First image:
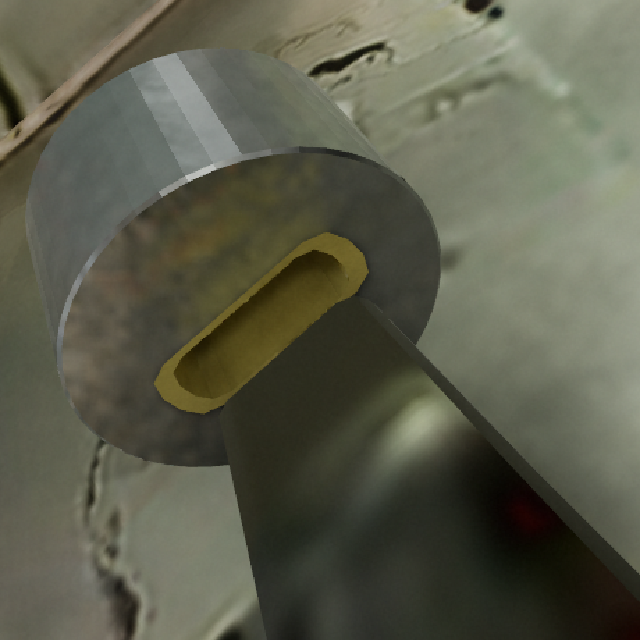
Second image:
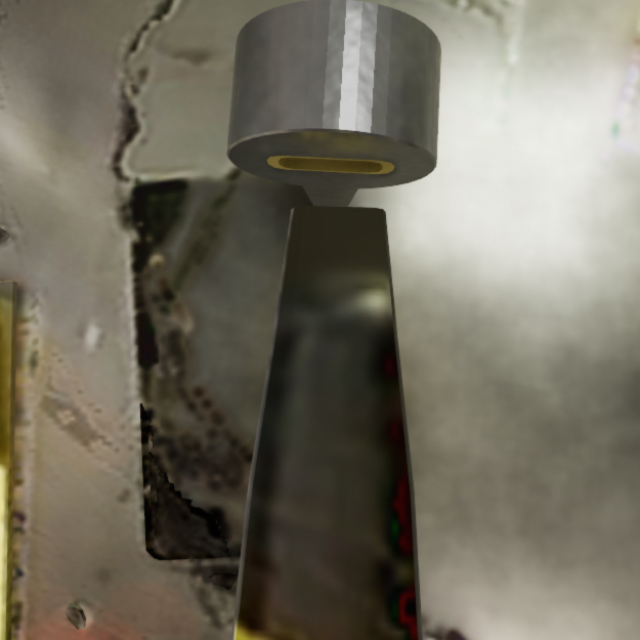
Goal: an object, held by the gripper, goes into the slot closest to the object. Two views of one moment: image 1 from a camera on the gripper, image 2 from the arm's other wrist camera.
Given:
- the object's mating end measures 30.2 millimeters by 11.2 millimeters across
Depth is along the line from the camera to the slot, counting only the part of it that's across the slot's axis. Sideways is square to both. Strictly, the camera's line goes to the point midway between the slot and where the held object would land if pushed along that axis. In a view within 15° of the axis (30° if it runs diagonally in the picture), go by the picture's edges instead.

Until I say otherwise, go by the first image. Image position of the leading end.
(303, 371)
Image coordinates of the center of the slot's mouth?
(261, 327)
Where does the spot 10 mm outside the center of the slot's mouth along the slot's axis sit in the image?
(284, 370)
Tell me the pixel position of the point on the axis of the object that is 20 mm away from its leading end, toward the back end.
(353, 467)
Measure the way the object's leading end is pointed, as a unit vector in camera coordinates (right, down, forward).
[-0.26, -0.45, 0.85]
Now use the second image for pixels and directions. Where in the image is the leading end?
(338, 212)
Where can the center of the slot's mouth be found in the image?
(330, 165)
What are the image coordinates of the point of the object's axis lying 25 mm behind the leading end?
(335, 295)
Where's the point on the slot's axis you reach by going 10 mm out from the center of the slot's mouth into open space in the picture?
(328, 197)
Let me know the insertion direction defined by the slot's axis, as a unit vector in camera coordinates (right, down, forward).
[0.07, -0.99, 0.12]
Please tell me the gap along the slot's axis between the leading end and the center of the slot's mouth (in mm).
15.0
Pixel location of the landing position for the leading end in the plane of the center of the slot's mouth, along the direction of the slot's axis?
(341, 163)
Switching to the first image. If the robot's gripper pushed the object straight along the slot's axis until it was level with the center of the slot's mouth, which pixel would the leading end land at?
(267, 305)
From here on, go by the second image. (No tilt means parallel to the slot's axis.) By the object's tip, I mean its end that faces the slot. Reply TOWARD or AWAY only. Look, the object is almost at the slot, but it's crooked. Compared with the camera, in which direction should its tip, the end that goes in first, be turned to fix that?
TOWARD
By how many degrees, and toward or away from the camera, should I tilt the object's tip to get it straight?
9 degrees, toward the camera.
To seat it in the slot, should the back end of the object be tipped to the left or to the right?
left
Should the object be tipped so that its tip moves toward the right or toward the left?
Its tip should move toward the right.
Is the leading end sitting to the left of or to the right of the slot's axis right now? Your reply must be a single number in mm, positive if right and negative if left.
3.2
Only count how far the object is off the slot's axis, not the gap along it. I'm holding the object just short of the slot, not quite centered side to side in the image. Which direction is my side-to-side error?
Rightward.
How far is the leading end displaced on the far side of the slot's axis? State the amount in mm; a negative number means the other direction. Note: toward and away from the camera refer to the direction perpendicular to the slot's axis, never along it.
-2.8
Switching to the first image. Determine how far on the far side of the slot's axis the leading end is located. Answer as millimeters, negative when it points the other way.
-3.6
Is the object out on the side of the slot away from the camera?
No
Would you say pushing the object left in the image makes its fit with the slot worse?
No
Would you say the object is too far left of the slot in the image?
No
